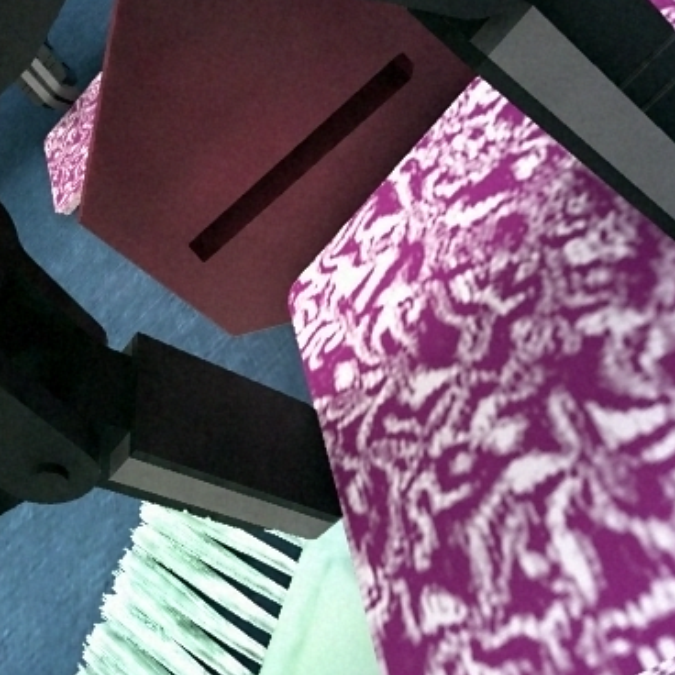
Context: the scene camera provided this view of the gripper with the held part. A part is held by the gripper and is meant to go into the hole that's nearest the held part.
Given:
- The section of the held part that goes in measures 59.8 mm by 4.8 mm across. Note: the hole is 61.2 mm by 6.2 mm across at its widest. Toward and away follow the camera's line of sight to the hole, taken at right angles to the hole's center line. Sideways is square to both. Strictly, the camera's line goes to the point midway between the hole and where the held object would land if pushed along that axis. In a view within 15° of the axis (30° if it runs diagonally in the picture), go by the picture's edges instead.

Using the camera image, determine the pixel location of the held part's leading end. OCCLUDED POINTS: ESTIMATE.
[382, 195]
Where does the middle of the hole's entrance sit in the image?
[295, 164]
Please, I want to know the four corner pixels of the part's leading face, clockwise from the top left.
[477, 70], [494, 84], [302, 299], [286, 291]
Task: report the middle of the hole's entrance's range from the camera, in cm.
14.2 cm
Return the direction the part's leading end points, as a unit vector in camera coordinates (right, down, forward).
[-0.12, -0.60, 0.79]
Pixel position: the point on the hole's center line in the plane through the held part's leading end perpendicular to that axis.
[307, 198]
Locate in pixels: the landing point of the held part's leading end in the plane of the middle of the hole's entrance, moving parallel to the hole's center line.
[363, 162]
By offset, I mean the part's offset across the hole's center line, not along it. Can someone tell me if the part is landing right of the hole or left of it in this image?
It's landing right of it.
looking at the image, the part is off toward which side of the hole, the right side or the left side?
the right side
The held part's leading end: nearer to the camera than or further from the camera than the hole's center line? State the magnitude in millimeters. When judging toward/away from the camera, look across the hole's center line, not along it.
further, 6.8 mm
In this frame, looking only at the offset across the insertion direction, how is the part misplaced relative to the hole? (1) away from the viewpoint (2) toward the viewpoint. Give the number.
1
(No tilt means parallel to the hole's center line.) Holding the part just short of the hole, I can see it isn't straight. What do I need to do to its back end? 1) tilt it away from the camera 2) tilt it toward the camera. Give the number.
2
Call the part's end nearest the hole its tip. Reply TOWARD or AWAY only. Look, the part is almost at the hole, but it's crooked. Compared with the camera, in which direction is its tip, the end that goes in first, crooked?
TOWARD
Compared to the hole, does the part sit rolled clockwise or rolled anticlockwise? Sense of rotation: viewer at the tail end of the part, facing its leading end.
anticlockwise
